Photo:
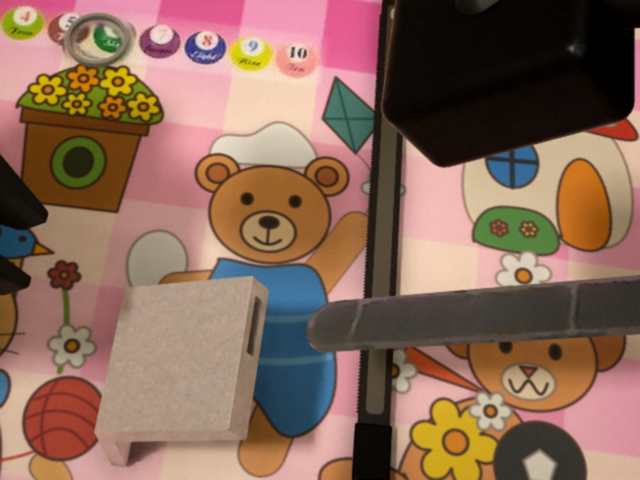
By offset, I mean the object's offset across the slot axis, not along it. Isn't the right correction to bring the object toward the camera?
Yes

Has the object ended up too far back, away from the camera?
Yes

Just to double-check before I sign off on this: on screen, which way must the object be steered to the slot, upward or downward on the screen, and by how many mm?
Upward, 1.6 mm

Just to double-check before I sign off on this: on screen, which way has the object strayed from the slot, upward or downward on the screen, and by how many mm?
Downward, 1.6 mm

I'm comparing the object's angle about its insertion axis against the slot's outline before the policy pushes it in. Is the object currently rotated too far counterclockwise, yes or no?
No.

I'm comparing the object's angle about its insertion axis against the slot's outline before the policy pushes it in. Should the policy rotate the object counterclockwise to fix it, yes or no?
Yes.

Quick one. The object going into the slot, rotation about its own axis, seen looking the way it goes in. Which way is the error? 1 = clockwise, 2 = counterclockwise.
1
